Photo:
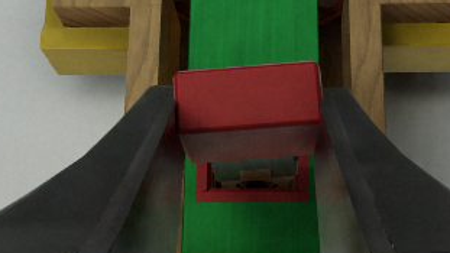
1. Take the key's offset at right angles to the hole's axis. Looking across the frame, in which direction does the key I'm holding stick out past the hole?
To the right.
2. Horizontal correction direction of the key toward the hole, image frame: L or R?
L
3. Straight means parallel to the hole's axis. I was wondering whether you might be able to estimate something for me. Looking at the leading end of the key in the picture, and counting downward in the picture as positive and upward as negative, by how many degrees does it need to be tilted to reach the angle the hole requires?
+2°
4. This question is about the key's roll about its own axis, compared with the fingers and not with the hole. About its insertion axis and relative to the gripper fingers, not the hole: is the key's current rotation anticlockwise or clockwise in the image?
anticlockwise
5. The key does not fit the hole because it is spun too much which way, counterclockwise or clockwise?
counterclockwise
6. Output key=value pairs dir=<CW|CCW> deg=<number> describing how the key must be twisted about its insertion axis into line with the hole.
dir=CW deg=5
